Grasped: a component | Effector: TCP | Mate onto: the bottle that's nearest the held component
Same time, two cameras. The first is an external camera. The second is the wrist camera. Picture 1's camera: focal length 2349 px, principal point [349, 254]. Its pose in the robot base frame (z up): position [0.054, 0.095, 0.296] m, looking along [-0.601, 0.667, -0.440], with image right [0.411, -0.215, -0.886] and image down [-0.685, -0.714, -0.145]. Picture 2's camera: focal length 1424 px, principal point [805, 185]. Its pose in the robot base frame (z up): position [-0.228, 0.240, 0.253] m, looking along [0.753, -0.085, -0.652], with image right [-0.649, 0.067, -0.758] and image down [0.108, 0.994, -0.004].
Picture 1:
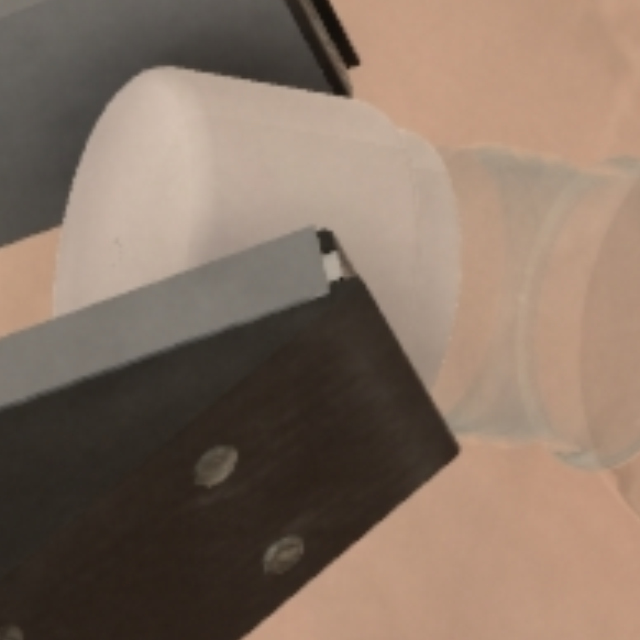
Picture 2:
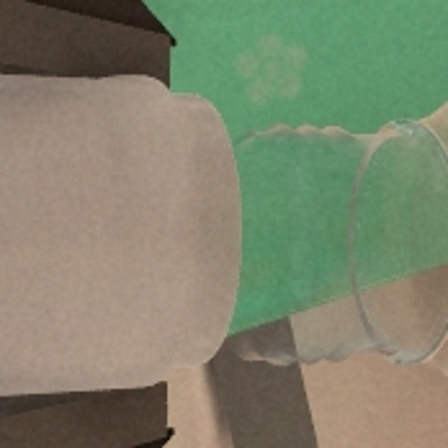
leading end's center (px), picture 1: [378, 294]
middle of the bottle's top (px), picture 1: [451, 288]
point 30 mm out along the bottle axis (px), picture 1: [138, 238]
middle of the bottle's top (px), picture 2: [266, 245]
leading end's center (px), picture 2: [196, 229]
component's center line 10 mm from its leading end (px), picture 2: [94, 231]
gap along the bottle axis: 7.6 mm
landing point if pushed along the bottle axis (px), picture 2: [267, 228]
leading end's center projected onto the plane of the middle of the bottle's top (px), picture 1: [454, 306]
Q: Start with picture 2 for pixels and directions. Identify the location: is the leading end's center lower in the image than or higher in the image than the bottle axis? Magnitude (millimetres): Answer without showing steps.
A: 1.8 mm higher
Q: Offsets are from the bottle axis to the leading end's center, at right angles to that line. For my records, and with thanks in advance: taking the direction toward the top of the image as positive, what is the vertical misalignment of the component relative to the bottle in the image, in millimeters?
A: +1.8 mm
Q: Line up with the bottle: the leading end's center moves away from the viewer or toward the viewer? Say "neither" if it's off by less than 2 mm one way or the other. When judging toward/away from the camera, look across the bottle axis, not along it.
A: neither
